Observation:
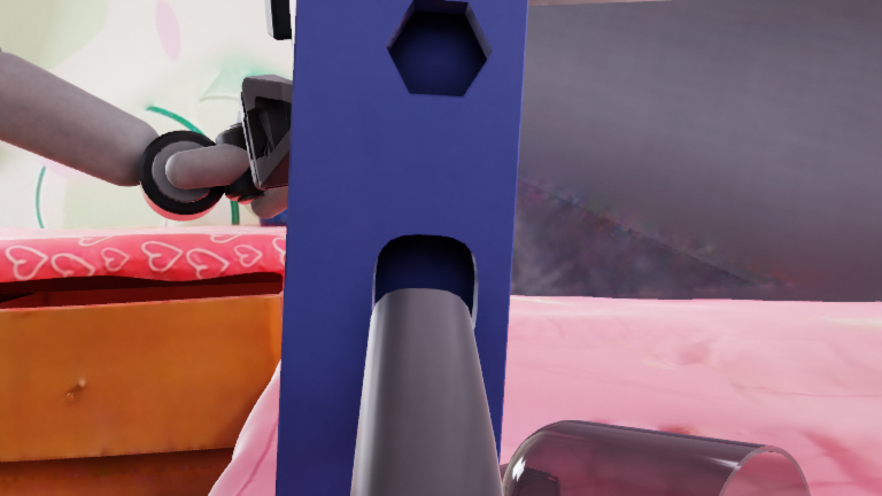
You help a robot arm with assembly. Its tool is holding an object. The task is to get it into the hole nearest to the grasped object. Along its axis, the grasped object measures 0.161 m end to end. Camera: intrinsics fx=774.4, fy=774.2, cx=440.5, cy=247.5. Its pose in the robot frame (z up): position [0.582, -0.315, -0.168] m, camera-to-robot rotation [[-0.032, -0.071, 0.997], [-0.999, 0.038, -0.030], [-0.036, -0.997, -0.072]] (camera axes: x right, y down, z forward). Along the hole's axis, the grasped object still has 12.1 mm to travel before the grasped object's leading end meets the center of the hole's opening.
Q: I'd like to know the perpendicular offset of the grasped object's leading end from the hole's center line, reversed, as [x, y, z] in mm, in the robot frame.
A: [0.0, -1.5, 8.1]
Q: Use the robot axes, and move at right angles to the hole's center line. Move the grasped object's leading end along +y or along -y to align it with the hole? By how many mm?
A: -y, 1.5 mm
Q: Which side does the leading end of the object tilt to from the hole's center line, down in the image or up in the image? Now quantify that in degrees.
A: up, 13 degrees
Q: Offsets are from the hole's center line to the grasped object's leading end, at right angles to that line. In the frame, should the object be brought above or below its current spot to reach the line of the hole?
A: Above
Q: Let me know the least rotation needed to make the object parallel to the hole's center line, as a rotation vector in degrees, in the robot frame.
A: [0, 13, 0]
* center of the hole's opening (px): (425, 296)
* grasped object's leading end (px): (420, 343)
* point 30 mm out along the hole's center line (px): (427, 317)
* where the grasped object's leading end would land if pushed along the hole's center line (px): (419, 332)
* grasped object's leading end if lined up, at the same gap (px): (425, 303)
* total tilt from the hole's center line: 13 degrees
